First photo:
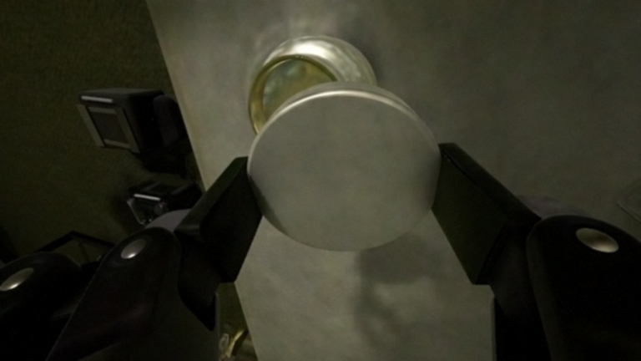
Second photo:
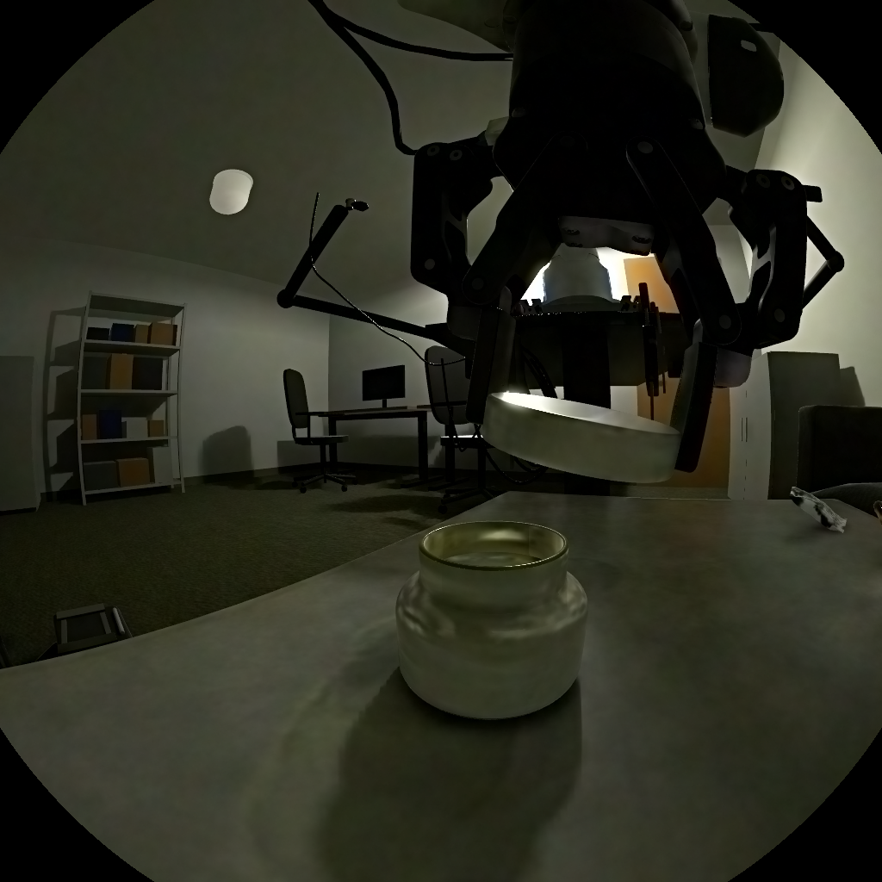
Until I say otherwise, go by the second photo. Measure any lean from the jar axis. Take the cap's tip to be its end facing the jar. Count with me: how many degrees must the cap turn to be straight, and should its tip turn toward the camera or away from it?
8 degrees, toward the camera.

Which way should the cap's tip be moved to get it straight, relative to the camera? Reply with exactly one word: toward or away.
toward

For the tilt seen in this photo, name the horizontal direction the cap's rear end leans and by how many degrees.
Right, 11°

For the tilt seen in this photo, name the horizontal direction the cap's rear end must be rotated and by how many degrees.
Left, 11°

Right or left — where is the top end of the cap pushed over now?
It is pushed over to the right.

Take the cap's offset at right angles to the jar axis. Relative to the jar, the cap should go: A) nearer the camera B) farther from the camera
B

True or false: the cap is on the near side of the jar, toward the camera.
True

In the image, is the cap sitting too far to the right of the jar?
Yes

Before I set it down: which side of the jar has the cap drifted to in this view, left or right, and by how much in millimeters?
Right, 29.7 millimeters

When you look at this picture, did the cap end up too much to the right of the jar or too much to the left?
right
